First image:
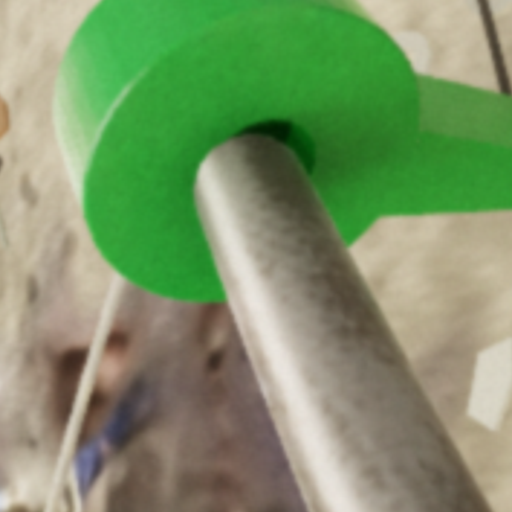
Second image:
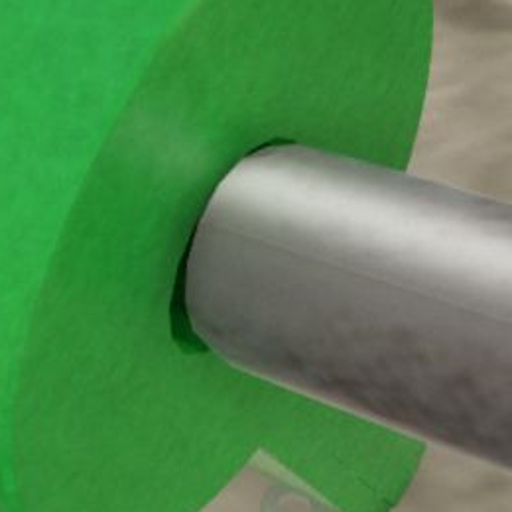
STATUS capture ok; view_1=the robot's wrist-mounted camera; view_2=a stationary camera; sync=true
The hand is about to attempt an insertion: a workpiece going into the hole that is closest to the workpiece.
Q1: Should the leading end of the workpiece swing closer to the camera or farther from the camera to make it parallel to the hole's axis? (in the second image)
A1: closer
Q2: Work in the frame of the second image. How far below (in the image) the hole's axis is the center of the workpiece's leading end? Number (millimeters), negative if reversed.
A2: -0.3
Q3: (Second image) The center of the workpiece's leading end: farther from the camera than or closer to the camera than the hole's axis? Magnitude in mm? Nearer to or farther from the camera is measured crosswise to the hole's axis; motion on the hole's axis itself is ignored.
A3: 4.4 mm closer
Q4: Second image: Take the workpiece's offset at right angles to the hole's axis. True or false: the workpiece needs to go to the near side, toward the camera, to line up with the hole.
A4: False
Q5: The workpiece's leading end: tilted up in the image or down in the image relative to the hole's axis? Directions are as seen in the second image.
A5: down
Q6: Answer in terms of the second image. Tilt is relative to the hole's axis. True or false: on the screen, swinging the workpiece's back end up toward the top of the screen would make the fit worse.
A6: True
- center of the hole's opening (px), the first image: (262, 168)
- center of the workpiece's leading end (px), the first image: (246, 179)
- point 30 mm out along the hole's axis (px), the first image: (323, 270)
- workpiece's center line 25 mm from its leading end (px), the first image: (280, 256)
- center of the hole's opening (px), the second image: (239, 247)
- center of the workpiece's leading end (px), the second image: (248, 248)
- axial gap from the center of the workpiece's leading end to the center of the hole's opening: 2.7 mm
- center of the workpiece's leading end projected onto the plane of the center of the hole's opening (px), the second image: (224, 237)
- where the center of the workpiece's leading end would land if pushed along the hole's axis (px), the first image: (241, 171)
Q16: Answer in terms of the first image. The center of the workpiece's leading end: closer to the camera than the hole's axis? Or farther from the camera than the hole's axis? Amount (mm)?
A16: 2.4 mm closer
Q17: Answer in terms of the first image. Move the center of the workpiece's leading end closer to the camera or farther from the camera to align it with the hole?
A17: farther
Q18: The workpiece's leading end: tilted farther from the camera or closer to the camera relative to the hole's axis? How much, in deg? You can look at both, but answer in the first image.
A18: 9° farther
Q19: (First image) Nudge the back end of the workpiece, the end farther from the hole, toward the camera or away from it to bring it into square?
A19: Away from it
